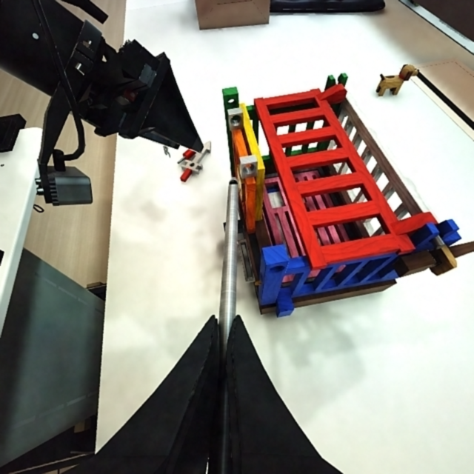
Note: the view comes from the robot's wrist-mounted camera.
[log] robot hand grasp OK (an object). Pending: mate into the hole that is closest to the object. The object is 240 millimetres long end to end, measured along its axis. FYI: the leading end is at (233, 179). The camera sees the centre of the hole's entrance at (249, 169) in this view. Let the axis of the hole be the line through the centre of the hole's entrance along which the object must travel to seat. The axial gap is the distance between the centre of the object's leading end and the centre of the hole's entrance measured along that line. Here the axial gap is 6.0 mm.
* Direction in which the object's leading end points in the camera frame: [0.02, -0.72, 0.69]
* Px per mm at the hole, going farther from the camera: 0.9
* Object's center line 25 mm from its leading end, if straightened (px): (239, 203)
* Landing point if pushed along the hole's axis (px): (232, 173)

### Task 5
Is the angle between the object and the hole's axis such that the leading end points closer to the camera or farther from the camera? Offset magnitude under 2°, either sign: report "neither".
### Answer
Farther

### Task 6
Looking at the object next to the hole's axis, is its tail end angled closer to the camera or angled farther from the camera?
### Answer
Closer

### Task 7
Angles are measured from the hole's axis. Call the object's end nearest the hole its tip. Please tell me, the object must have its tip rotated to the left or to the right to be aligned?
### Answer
To the left.

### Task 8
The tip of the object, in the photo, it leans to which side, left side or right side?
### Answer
right
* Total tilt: 18°
